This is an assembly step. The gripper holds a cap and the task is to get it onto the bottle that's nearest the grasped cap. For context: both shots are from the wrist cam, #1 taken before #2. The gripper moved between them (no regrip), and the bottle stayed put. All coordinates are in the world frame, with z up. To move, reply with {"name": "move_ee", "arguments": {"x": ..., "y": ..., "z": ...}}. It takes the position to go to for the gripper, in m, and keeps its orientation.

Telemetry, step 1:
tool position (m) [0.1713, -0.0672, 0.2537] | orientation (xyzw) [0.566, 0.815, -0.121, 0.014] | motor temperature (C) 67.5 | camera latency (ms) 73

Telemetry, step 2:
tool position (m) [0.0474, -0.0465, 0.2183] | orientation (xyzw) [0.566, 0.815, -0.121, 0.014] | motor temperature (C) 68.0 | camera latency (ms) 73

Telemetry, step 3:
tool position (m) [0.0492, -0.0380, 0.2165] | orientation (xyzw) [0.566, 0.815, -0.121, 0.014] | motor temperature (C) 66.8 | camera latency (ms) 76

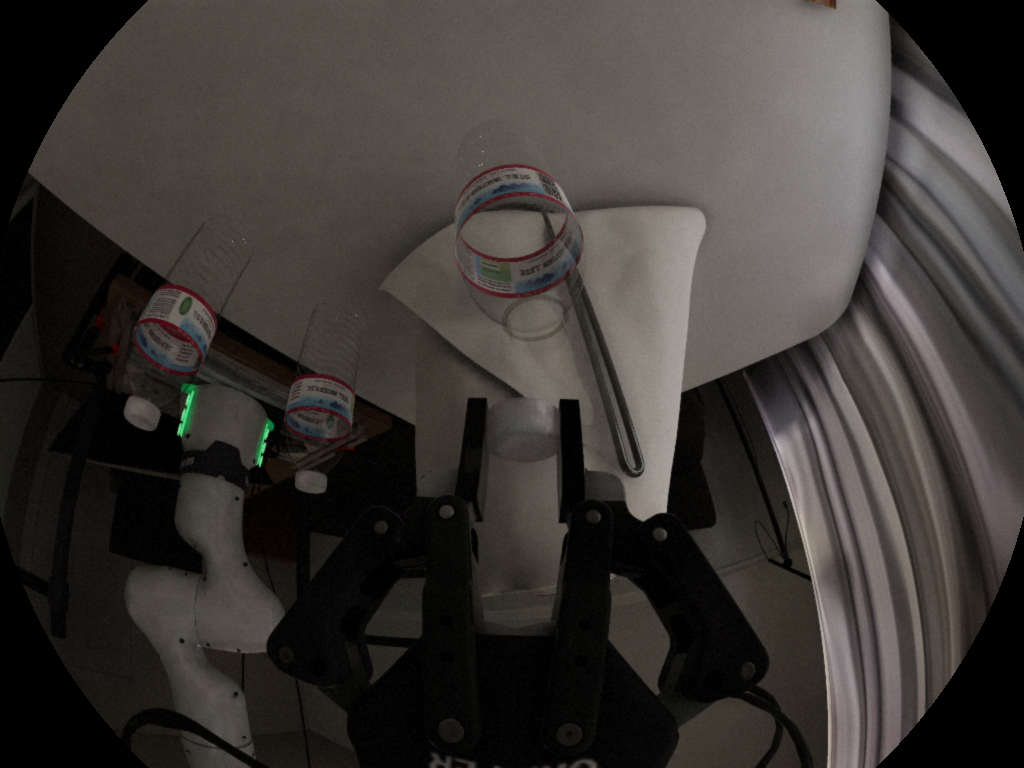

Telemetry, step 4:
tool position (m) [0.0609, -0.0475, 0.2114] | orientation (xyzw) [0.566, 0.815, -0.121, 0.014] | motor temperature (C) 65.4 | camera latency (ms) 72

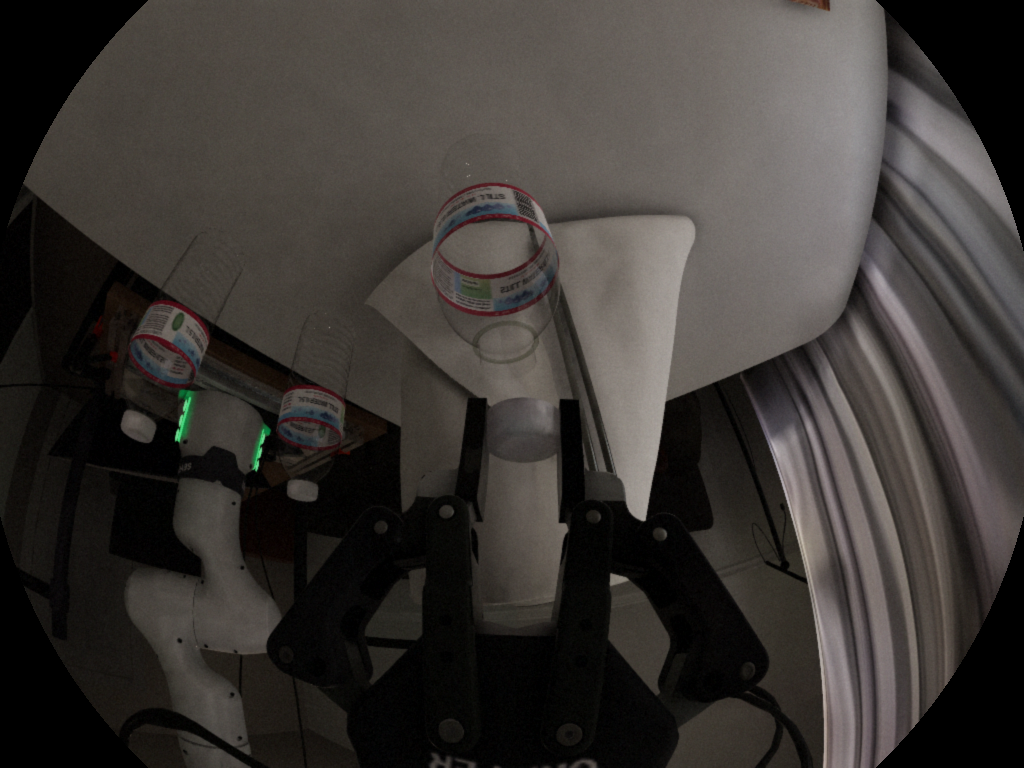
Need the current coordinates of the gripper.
[0.0609, -0.0475, 0.2114]

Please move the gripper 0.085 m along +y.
{"name": "move_ee", "arguments": {"x": 0.0609, "y": 0.0375, "z": 0.2114}}

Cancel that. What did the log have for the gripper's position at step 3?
[0.0492, -0.0380, 0.2165]
